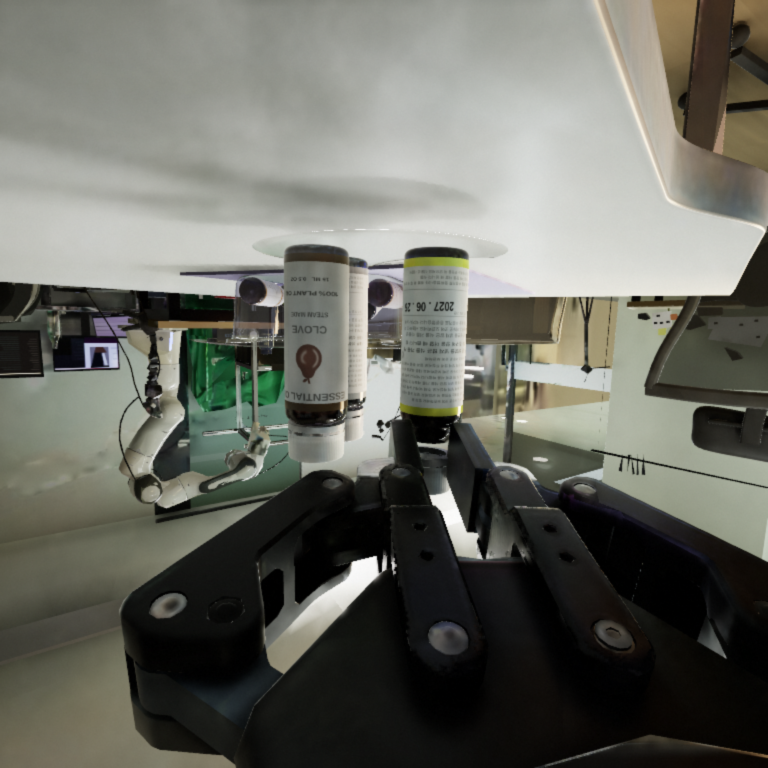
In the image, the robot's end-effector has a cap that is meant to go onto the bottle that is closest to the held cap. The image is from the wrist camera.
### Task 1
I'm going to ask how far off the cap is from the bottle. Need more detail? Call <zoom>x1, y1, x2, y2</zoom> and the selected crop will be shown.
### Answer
<zoom>360, 390, 460, 490</zoom>
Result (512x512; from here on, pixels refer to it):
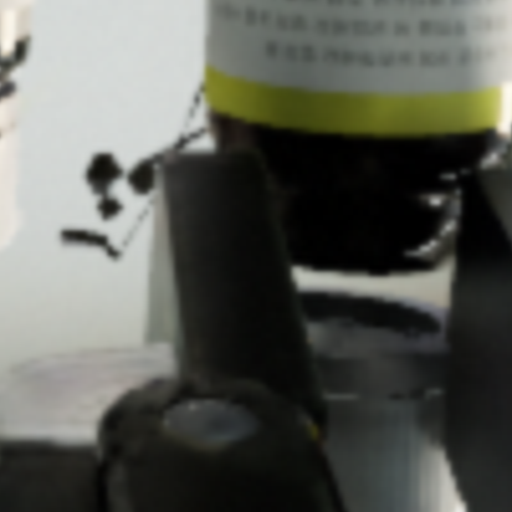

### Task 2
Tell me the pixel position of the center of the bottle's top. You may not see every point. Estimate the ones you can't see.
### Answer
x=358, y=247

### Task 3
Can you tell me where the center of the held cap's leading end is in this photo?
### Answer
x=332, y=317

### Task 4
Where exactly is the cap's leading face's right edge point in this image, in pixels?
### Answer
x=476, y=328

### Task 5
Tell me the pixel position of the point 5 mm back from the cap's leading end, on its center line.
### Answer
x=328, y=382

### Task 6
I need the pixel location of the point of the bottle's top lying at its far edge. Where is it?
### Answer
x=358, y=221

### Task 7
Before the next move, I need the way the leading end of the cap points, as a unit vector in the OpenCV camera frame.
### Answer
[0.05, -0.99, -0.09]

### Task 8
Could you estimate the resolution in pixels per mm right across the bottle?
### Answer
13.4

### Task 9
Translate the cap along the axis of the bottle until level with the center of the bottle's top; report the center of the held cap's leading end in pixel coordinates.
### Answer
x=334, y=247

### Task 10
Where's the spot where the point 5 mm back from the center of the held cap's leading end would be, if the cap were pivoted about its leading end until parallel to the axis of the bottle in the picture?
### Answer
x=330, y=381

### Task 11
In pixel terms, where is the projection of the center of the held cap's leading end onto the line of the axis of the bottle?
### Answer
x=355, y=316

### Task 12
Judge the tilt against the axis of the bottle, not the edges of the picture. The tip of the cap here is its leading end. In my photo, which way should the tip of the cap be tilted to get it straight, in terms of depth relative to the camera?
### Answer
Toward the camera

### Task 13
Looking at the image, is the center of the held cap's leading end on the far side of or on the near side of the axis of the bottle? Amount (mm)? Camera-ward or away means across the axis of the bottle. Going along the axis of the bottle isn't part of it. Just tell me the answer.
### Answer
Near side, 0.4 mm

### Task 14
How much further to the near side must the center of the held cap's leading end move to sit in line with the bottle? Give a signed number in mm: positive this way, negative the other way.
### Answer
-0.4

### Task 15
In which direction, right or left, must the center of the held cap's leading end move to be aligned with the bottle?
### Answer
Right

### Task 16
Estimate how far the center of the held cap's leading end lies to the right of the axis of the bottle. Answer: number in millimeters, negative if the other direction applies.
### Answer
-1.8
